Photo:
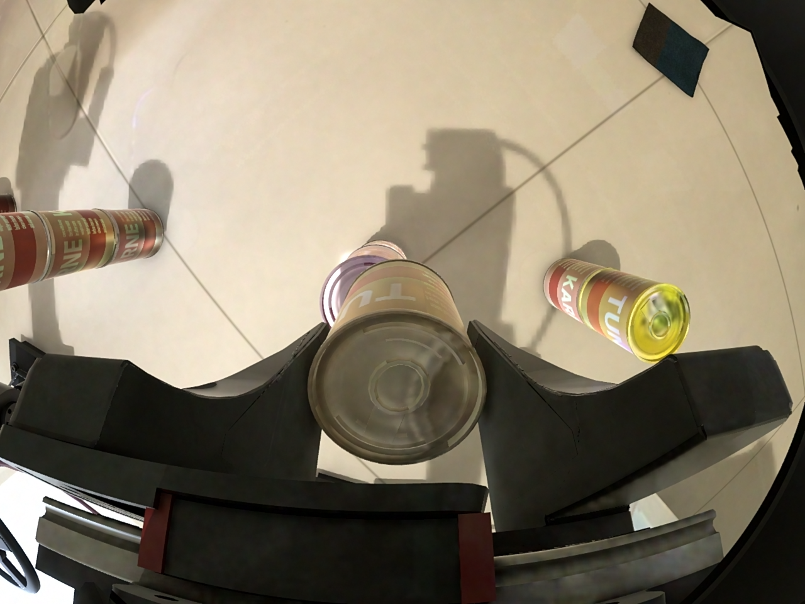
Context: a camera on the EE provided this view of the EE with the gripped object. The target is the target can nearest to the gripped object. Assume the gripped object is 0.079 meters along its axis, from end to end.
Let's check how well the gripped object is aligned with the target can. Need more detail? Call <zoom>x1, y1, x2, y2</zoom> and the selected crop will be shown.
<zoom>320, 200, 570, 450</zoom>
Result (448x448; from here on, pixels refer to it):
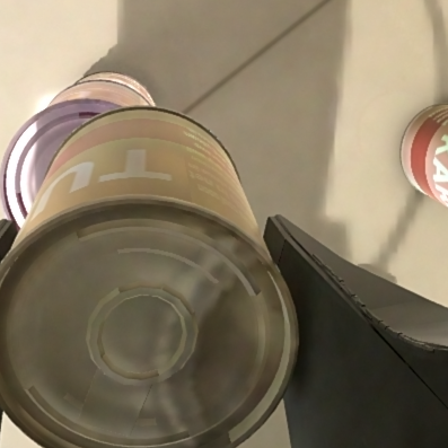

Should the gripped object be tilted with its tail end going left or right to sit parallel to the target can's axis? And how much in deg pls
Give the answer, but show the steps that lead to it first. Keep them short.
Leading end at [142, 203]
50 mm back along its center line: [140, 283]
If it were straight, that would be at [143, 262]
The difference has a component of 3.6 px left
At about 5.01 px/mm, that's 3.6 / 5.01 = 0.7 mm
Its tail end leans asin(0.7 / 50) = 1° that way, so its leading end points right
Answer: right, 1°

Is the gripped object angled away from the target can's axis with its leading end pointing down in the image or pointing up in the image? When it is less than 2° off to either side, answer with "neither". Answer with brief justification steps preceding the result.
Leading end at [142, 203]
50 mm back along its center line: [140, 283]
If it were straight, that would be at [143, 262]
The difference has a component of 21.8 px down in the image
At about 4.72 px/mm, that's 21.8 / 4.72 = 4.6 mm
Its tail end leans asin(4.6 / 50) = 5° that way, so its leading end points up in the image
Answer: up
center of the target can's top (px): [86, 187]
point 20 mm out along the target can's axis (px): [81, 203]
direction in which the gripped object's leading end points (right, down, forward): [0.00, -0.29, 0.96]
